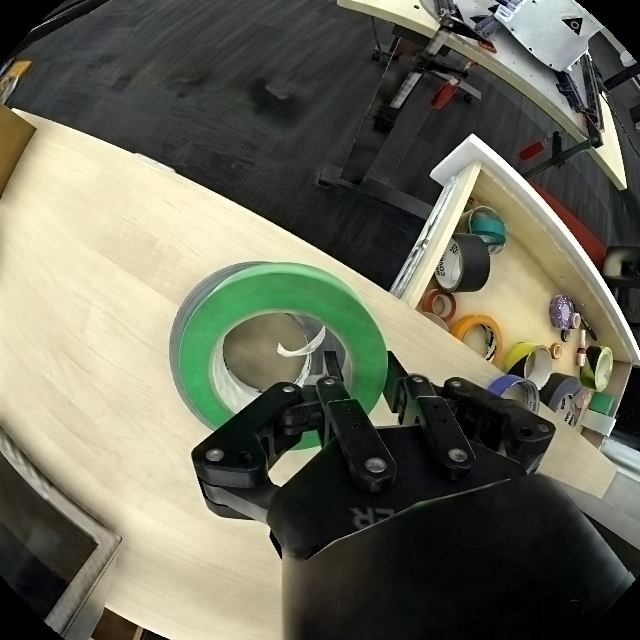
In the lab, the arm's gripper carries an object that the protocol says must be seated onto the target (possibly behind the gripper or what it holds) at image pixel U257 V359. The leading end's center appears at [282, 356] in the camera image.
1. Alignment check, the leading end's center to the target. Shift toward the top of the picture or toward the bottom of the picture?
Down
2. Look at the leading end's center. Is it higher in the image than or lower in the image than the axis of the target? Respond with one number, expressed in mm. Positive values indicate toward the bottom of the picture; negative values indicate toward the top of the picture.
-6
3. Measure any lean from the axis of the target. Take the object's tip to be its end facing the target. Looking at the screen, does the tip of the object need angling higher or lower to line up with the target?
Lower
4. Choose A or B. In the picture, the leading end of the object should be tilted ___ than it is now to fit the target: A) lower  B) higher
A
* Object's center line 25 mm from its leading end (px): [278, 379]
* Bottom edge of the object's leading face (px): [286, 427]
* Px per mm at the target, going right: 1.4
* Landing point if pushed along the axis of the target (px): [283, 350]
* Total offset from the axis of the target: 20 mm
